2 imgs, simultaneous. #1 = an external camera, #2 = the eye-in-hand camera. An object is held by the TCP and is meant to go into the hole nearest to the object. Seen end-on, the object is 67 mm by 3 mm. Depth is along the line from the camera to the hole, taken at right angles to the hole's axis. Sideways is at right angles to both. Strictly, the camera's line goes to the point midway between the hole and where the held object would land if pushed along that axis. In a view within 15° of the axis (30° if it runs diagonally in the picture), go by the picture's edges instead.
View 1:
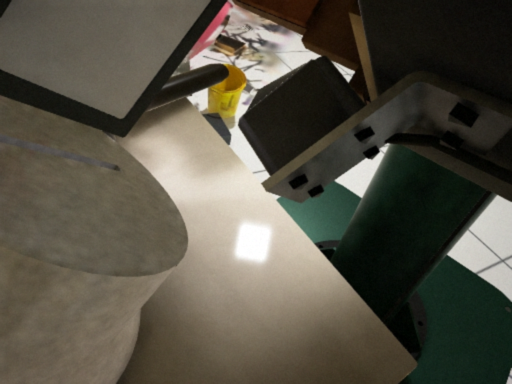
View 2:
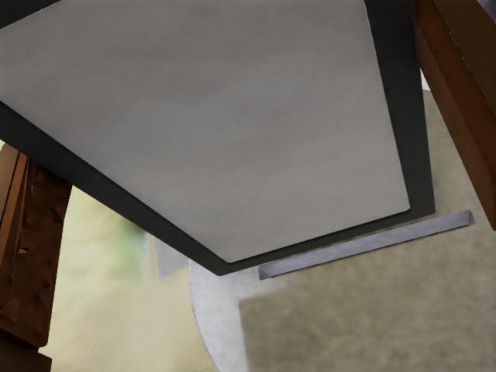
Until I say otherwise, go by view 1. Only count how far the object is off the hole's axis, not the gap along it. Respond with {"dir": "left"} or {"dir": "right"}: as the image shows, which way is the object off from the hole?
{"dir": "left"}
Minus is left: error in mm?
-7 mm
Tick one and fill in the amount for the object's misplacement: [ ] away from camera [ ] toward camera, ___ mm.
Toward camera, 7 mm
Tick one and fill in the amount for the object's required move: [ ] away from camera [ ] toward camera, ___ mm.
Away from camera, 7 mm
